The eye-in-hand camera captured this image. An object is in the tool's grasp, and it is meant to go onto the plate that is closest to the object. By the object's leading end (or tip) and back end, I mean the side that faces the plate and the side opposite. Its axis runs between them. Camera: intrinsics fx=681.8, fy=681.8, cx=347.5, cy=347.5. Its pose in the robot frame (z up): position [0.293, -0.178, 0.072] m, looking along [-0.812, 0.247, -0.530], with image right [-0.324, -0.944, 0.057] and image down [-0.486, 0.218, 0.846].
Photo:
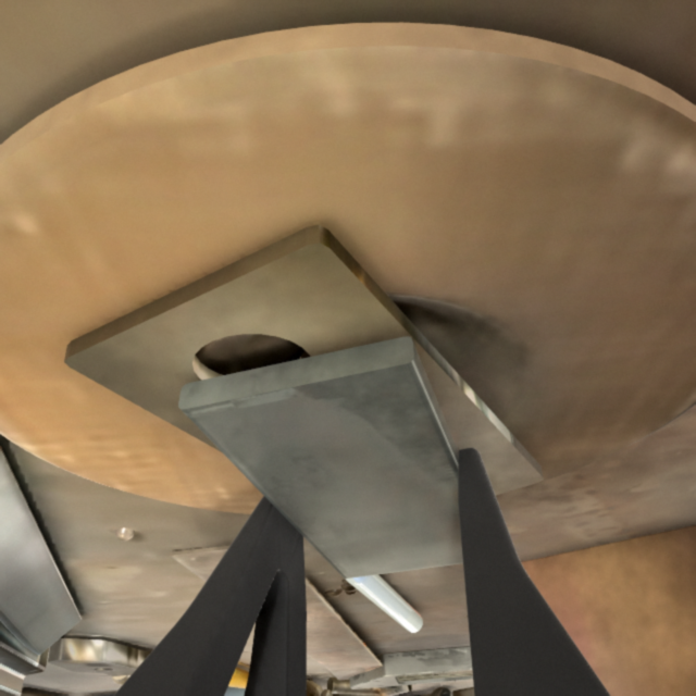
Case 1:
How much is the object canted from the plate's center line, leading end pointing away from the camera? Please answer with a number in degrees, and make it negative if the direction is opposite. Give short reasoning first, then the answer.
If it were straight, the object would be seen about 69° from end-on
It's seen about 63° from end-on
Its back end leans 69 - 63 = 6° nearer to the camera, so its leading end points further from the camera
Answer: 6

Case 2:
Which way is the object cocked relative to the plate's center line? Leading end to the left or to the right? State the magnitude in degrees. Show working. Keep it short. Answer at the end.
Leading end at (367, 475)
10 mm back along its center line: (369, 523)
If it were straight, that would be at (371, 525)
The difference has a component of 2.0 px to the left
At about 5.29 px/mm, that's 2.0 / 5.29 = 0.4 mm
Its back end leans asin(0.4 / 10) = 2° that way, so its leading end points to the right
Answer: 2 degrees right

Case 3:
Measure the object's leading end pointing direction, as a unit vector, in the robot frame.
[-0.11, -0.01, -0.99]

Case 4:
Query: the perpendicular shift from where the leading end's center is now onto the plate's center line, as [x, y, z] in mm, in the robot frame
[3.9, 1.2, 0.0]

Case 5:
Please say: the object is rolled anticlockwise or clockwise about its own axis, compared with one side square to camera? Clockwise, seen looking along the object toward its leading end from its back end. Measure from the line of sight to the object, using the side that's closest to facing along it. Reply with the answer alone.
anticlockwise

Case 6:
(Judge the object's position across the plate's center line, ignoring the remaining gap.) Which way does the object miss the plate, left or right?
right

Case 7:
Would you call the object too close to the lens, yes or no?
No

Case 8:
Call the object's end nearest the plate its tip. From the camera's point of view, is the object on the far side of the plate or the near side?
The far side

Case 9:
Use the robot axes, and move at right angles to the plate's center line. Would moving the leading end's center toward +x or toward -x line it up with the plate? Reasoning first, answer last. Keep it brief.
Move to the right ≈ -2.2 mm, along [-0.28, -0.96, 0.00]
Move further from the camera ≈ -3.4 mm, along [-0.96, 0.28, 0.00]
x: -2.2 × -0.28 + -3.4 × -0.96 = 3.9 mm
Answer: +x

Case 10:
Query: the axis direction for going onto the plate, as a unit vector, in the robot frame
[0.00, 0.00, -1.00]
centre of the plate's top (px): (354, 442)
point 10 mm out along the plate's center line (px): (357, 490)
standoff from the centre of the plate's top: 5.9 mm
